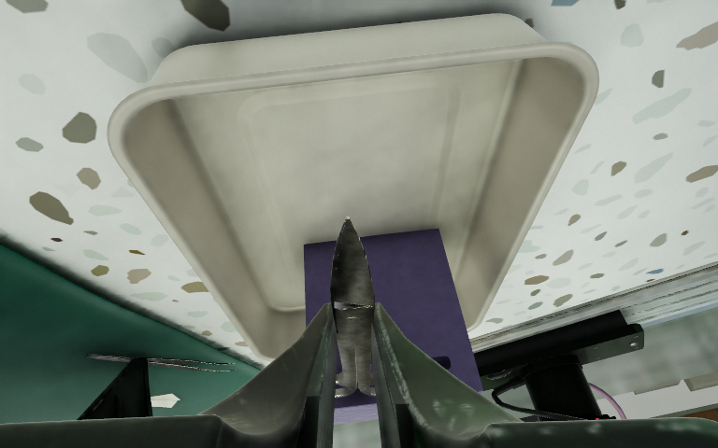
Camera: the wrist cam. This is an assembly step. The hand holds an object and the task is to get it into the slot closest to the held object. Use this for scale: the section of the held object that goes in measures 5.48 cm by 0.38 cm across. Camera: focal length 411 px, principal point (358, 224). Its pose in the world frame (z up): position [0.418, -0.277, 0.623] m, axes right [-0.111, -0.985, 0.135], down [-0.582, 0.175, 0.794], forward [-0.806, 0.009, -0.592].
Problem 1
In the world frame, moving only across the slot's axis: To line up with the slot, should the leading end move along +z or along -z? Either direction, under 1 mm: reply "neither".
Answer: -z
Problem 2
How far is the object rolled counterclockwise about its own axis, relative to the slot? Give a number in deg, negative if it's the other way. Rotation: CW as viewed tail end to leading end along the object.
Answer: -5.2
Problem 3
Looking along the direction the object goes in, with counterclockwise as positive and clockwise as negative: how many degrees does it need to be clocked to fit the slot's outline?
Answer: 5.2°
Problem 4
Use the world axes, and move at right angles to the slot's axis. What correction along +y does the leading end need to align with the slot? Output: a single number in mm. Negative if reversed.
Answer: -20
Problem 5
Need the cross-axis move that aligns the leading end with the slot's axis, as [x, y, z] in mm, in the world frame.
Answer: [-1.5, -19.5, -10.2]
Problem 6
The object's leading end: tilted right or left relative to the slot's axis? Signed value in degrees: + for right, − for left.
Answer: -1.4
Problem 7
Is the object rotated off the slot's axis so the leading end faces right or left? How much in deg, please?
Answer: 1.4° left
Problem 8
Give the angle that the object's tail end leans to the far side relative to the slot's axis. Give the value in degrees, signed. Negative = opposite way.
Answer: 0.3
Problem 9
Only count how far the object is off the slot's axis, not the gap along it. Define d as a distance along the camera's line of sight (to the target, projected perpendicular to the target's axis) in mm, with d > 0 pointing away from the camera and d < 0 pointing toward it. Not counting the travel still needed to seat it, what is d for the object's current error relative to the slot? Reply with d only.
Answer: -13
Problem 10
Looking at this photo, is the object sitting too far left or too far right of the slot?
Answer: It's sitting too far left.
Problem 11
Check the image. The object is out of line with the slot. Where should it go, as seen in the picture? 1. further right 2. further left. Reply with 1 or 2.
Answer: 1
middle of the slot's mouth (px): (393, 368)
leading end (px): (357, 394)
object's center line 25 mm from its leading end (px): (357, 379)
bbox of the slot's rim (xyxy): [336, 355, 452, 382]
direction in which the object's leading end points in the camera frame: [0.01, 0.60, 0.80]
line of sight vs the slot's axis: 17.1°
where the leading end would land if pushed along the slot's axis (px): (358, 395)
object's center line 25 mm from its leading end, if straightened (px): (355, 379)
